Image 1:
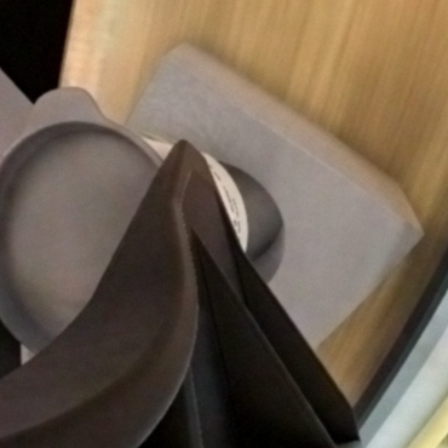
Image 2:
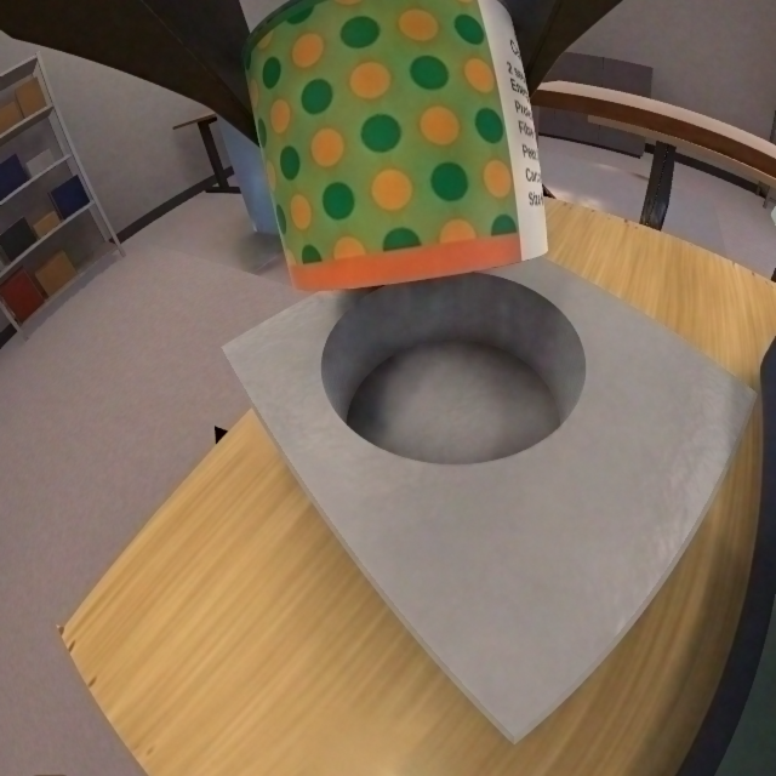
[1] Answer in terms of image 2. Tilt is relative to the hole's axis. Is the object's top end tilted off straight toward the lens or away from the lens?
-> Away from the lens, 25 degrees.
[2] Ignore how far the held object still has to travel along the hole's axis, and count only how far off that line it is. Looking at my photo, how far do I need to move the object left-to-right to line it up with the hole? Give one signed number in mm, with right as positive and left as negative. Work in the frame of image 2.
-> +6.9 mm
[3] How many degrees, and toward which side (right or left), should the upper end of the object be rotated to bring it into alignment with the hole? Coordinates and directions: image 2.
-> 5° to the right
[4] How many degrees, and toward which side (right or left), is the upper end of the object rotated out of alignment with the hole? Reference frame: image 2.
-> 5° to the left
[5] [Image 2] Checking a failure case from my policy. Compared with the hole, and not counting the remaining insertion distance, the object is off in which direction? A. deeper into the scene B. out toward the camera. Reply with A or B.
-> A
